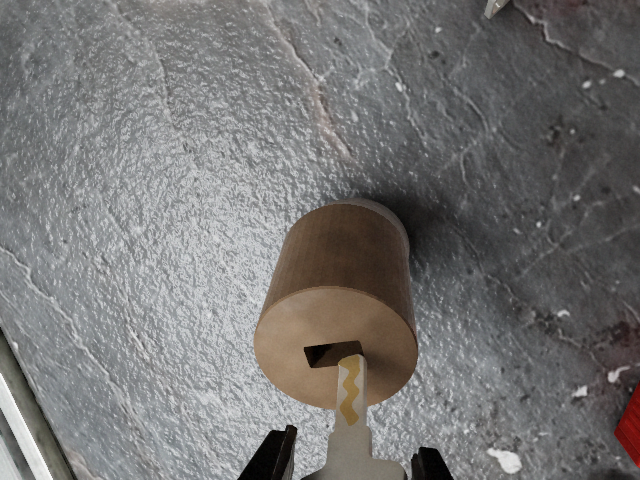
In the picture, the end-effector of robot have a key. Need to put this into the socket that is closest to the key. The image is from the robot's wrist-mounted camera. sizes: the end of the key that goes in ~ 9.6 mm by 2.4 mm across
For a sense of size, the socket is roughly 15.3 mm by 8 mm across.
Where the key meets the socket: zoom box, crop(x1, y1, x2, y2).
crop(230, 280, 430, 480)
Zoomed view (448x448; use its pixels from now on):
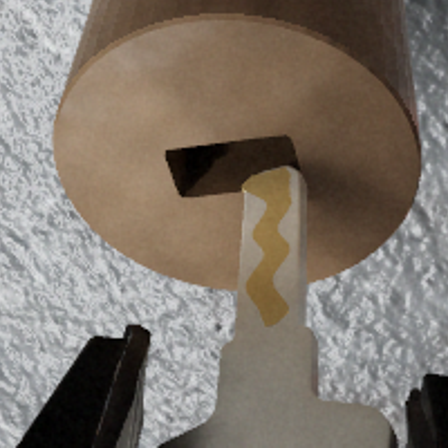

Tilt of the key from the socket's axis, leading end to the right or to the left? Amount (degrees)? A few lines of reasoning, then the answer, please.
Leading end at [274, 174]
30 mm back along its center line: [264, 410]
If it were straight, that would be at [261, 410]
The difference has a component of 2.5 px to the right
At about 10.94 px/mm, that's 2.5 / 10.94 = 0.2 mm
Its rear end leans asin(0.2 / 30) = 0° that way
Answer: 0°

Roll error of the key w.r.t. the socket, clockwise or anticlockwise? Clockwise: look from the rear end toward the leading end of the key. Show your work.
Across its leading end, its midline runs from [247, 182] to [302, 167]
Matched to the socket, that would run from [245, 178] to [304, 171]
So it's rolled about 10° anticlockwise
Answer: anticlockwise

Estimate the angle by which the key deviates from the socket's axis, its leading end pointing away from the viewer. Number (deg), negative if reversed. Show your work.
If it were straight, the key would be seen about 44° from end-on
It's seen about 44° from end-on
Its rear end leans 44 - 44 = 0°
Answer: 0
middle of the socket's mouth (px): [233, 167]
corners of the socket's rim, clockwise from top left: [162, 149], [290, 133], [304, 184], [180, 198]
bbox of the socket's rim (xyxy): [162, 133, 304, 198]
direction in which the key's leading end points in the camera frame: [0.09, -0.50, 0.86]
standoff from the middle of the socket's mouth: 0.9 mm
